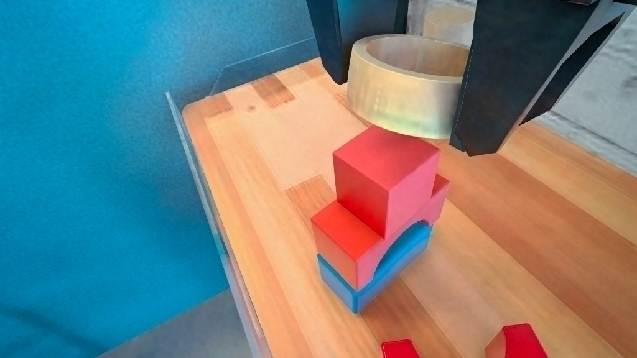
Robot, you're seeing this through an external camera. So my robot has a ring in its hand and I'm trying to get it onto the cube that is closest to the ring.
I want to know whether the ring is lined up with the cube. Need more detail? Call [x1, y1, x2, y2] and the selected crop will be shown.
[260, 30, 530, 300]
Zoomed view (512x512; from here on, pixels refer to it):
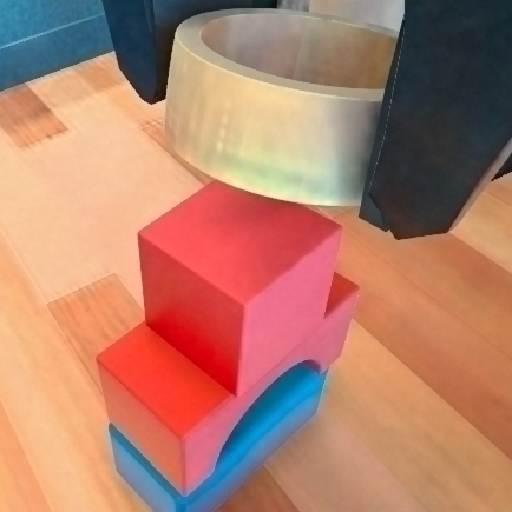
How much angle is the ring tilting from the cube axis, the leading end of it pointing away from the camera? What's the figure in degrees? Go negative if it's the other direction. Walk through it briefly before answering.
If it were straight, the ring would be seen about 56° from end-on
It's seen about 67° from end-on
Its top leans 67 - 56 = 11° away from the camera, so its leading end points towards the camera
So: -11
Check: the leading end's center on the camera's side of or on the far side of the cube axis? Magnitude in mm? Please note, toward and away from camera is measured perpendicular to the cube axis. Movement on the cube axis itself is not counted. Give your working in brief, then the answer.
Leading end at x=289, y=140, cube at x=237, y=227
Gap along the axis ≈ 24.8 mm
Pushed straight on, it lands at x=277, y=251
Its miss has a component of 21.5 px towards the camera
Scale that way ≈ 3.5 px/mm
Offset = 21.5 / 3.5 = 6.1 mm
So: 6.1 mm to the camera's side
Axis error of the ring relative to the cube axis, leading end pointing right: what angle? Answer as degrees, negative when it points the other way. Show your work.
Leading end at x=289, y=140
10 mm back along its center line: x=306, y=78
If it were straight, that would be at x=296, y=83
The difference has a component of 10.7 px right
At about 7.0 px/mm, that's 10.7 / 7.0 = 1.5 mm
Its top leans asin(1.5 / 10) = 9° that way, so its leading end points left
So: -9
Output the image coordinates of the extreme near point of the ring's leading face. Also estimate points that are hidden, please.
x=294, y=203
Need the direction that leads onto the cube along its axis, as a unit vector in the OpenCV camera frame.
[0.12, 0.68, 0.72]
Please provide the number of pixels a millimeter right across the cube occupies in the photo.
5.1
